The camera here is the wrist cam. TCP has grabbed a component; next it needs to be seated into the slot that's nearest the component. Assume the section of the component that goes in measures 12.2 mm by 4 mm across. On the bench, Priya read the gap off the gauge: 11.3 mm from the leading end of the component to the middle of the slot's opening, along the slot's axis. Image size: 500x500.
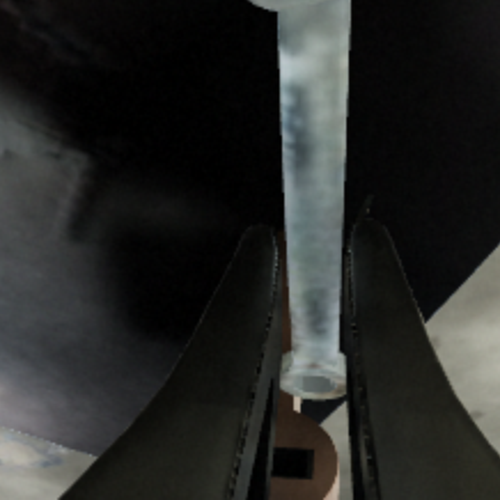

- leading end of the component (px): (316, 389)
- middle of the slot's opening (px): (266, 461)
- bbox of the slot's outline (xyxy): [225, 445, 307, 477]
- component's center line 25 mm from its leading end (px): (314, 320)
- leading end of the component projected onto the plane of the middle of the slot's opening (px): (316, 419)

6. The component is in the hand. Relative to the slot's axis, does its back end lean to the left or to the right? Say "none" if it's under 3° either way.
none

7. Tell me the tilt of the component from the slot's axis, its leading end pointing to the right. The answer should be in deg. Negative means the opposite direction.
1

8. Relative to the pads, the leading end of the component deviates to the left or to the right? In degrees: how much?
0°

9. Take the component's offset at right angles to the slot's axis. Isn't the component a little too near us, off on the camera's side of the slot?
No

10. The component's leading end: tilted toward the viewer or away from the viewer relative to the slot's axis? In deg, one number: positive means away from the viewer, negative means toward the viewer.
5

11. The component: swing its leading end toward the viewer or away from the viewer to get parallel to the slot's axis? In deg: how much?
toward, 5°
